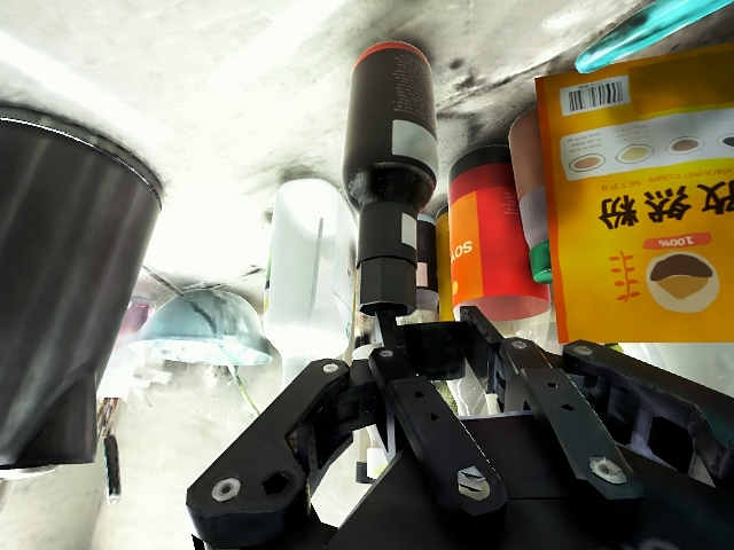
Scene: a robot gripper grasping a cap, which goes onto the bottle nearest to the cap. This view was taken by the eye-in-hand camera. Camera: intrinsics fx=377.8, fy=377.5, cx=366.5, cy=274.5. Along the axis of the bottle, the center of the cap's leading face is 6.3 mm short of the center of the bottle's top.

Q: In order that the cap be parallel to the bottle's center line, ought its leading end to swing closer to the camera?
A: No
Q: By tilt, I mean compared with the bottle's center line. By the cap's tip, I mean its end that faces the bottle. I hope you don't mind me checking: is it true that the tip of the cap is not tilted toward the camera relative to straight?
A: No
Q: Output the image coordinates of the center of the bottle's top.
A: (385, 310)
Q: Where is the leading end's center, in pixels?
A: (424, 324)
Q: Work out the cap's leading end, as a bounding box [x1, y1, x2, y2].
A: [388, 320, 461, 327]
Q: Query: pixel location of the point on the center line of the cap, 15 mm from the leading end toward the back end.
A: (427, 357)
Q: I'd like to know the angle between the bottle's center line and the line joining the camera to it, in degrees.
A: 73
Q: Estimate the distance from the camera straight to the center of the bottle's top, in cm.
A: 17.7 cm
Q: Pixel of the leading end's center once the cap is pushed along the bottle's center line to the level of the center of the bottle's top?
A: (423, 310)
